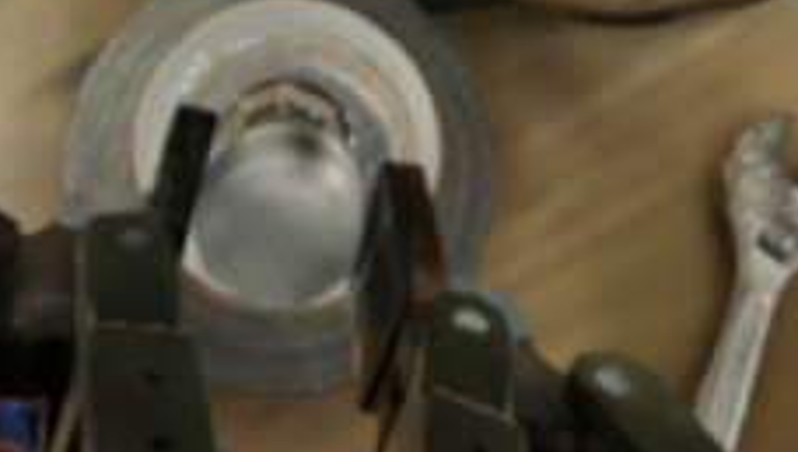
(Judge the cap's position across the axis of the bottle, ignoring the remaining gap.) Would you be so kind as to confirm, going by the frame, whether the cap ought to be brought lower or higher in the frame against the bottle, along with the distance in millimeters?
Higher, 8.5 mm

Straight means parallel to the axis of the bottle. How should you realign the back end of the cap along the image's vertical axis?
Tilt it up

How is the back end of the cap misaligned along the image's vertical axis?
Tilted down
